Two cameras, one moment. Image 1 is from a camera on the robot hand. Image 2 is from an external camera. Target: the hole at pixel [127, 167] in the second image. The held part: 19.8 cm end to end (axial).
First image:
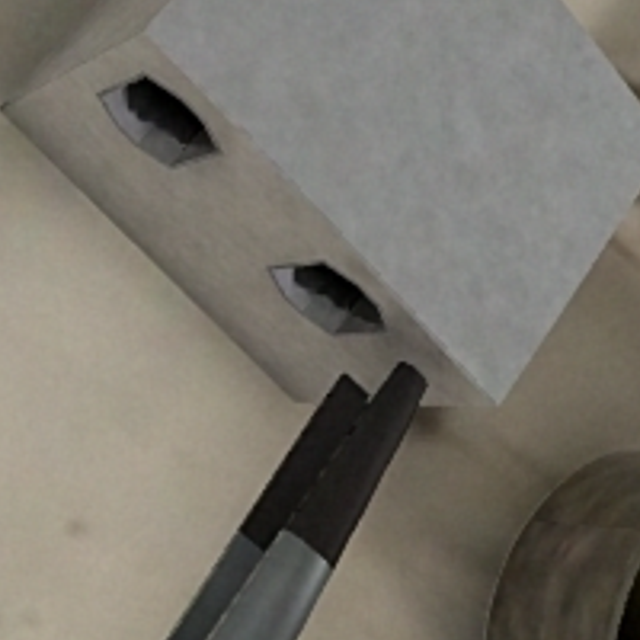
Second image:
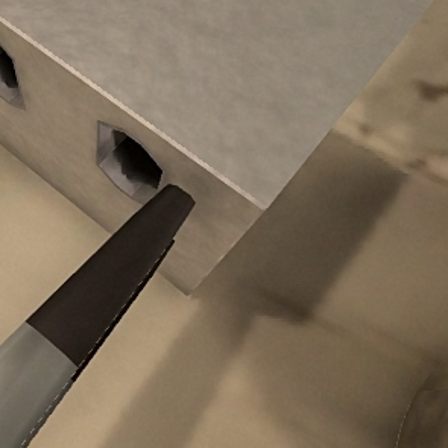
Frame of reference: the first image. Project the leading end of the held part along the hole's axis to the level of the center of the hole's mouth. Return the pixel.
(399, 357)
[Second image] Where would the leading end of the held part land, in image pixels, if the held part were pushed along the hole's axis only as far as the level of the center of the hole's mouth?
(185, 199)
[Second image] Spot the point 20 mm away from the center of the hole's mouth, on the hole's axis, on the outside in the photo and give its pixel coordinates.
(53, 244)
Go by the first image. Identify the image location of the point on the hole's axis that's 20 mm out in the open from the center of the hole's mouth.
(248, 407)
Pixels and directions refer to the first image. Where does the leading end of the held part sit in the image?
(384, 379)
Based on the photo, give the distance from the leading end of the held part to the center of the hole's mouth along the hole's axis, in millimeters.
4
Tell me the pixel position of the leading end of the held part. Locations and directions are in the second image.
(171, 215)
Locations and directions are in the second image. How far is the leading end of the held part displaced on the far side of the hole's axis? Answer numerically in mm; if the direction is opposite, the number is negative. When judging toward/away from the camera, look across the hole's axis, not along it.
-6
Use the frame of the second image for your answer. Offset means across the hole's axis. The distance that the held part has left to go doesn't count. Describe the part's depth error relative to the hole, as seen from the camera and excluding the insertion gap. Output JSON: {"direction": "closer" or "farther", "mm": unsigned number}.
{"direction": "closer", "mm": 6}
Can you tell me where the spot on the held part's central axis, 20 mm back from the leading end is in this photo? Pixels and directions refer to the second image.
(96, 302)
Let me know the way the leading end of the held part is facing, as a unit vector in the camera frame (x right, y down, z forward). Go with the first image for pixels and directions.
[0.48, -0.79, 0.38]
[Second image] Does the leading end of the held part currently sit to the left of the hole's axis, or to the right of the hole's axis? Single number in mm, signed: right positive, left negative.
11
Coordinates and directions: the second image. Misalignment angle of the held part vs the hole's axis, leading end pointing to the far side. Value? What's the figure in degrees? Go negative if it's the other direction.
8
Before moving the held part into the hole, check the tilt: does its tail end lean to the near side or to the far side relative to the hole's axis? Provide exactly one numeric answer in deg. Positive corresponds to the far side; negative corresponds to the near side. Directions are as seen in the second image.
-8
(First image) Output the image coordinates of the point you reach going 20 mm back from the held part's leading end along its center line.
(318, 491)
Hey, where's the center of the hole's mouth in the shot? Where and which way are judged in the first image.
(329, 300)
